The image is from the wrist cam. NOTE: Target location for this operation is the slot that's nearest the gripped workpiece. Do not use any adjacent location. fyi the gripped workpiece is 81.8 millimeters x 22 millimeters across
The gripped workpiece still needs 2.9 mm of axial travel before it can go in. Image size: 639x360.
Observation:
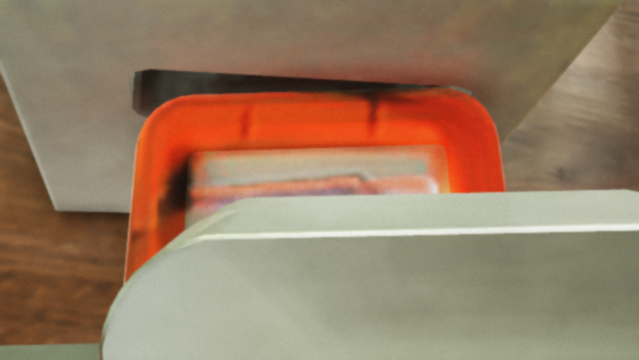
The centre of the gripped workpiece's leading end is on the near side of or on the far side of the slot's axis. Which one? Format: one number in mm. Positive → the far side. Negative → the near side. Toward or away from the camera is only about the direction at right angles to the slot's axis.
-3.3

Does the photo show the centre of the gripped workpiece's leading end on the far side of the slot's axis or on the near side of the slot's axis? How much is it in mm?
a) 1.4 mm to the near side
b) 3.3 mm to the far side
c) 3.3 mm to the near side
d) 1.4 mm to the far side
c

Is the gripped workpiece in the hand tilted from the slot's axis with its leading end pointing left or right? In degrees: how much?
Right, 1°

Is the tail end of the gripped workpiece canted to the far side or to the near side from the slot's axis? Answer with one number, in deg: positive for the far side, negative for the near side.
1

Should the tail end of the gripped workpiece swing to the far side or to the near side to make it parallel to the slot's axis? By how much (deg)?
Near side, 1°

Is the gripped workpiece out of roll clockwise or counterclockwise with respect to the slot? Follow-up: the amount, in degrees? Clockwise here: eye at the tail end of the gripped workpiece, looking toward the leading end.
Counterclockwise, 11°

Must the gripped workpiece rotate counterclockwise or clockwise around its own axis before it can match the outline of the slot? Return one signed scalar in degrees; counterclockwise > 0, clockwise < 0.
-11

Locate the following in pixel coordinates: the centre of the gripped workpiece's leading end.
(316, 106)

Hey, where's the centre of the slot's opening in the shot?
(303, 103)

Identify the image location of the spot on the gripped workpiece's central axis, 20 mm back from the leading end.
(318, 182)

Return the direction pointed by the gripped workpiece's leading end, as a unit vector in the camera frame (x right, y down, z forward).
[-0.02, -0.91, 0.41]

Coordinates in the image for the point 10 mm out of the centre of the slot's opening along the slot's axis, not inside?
(304, 139)

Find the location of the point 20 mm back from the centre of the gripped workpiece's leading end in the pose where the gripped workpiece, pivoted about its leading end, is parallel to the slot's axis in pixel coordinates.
(319, 181)

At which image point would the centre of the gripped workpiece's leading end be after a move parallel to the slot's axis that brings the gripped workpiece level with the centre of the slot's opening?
(315, 95)

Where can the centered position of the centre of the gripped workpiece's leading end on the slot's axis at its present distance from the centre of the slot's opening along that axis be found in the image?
(303, 113)
